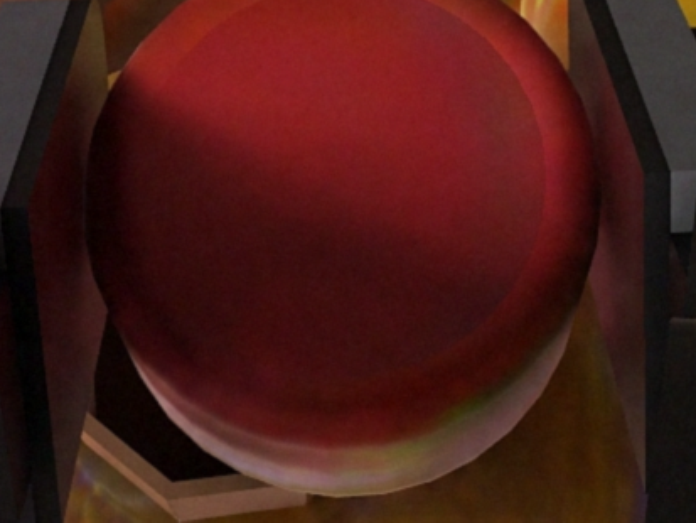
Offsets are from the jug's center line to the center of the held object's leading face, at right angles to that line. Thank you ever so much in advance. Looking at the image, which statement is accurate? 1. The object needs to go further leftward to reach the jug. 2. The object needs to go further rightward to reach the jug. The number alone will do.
1
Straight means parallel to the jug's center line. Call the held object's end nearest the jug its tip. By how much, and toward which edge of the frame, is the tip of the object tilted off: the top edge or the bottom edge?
2° toward the bottom edge
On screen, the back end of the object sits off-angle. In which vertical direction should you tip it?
Down
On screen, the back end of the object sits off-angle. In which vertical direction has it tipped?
Up
